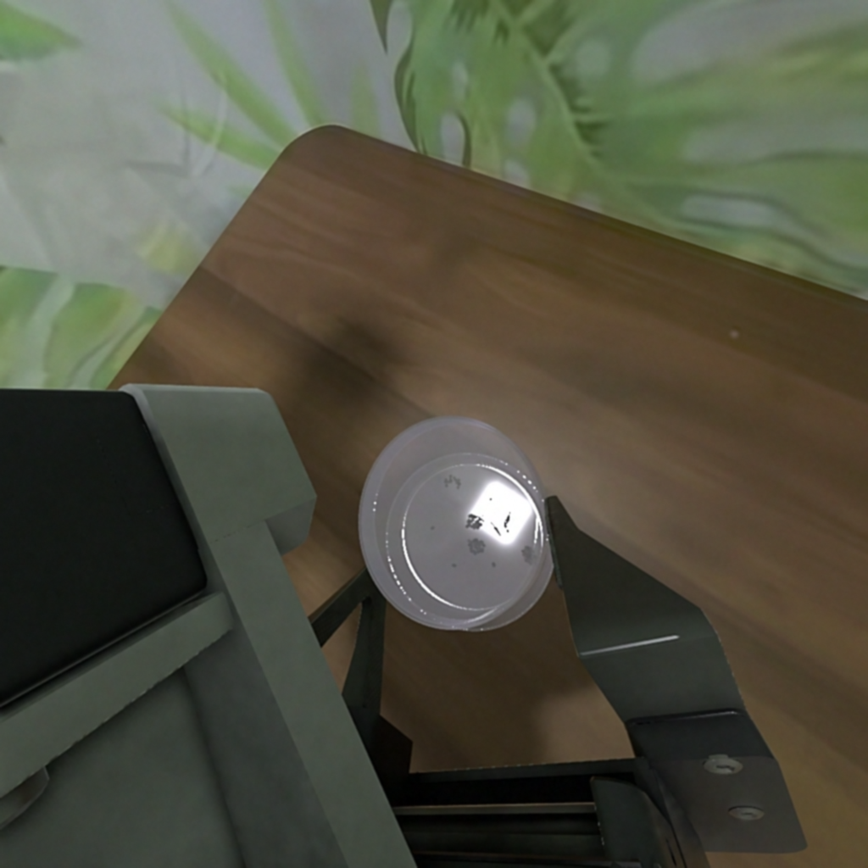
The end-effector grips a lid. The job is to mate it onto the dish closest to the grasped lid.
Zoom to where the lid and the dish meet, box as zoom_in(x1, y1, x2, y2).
zoom_in(300, 350, 700, 750)
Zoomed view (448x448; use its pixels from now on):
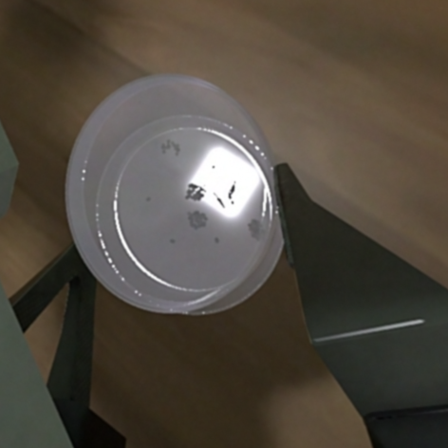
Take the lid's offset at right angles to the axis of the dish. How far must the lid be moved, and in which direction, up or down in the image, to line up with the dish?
12 mm down
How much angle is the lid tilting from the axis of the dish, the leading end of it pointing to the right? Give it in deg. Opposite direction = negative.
16.0
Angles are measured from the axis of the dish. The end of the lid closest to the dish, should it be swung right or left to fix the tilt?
It should be swung left.
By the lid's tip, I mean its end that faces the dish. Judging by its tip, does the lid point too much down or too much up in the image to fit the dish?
down
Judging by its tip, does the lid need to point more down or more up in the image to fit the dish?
up
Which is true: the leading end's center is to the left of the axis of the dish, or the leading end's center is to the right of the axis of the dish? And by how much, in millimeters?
6 mm left
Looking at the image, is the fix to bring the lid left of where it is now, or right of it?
The fix is to bring it right.
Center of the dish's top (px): (185, 209)
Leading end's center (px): (167, 183)
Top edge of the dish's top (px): (183, 114)
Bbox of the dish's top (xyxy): [96, 114, 286, 314]
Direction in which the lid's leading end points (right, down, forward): [0.47, 0.23, 0.85]
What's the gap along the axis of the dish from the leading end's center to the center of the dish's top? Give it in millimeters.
Unclear when looking along the axis: roughly 7 to 25 mm. A look from the side would settle it.
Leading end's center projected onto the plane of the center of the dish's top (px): (173, 182)
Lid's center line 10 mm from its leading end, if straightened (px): (163, 184)
